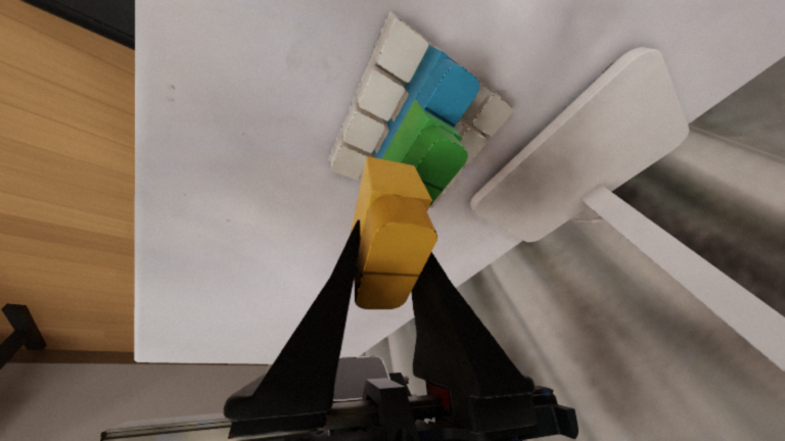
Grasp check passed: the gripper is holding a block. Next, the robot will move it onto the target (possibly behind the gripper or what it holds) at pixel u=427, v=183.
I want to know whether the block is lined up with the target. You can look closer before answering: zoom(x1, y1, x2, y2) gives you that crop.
zoom(240, 100, 520, 380)
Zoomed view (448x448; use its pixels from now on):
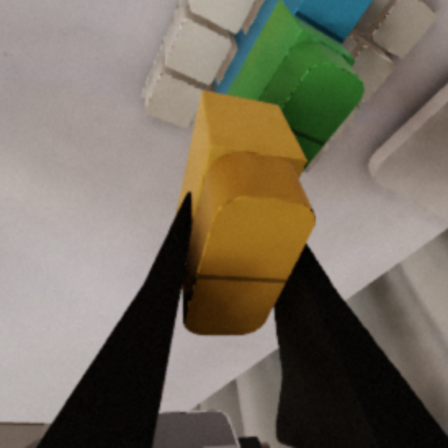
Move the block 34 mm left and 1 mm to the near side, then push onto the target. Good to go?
No. That move goes the wrong way. Tilt the block's tail end 6° to the far side, pivoting on its leading end. Twist it 14° clockwise, as seen from its tail end. Shift the block 34 mm right and 1 mm to the near side. Then push it straight on.
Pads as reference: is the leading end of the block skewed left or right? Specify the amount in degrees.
1° left
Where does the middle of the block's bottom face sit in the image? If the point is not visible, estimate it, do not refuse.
(222, 167)
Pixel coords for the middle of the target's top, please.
(300, 134)
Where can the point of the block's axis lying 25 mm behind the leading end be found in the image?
(229, 206)
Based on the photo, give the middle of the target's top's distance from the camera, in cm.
15.2 cm
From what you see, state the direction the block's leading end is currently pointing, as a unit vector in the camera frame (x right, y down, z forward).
[-0.15, -0.62, 0.77]
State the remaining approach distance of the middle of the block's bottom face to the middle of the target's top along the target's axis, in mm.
3 mm
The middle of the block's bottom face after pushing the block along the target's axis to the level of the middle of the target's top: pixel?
(221, 161)
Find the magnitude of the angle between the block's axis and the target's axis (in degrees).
6
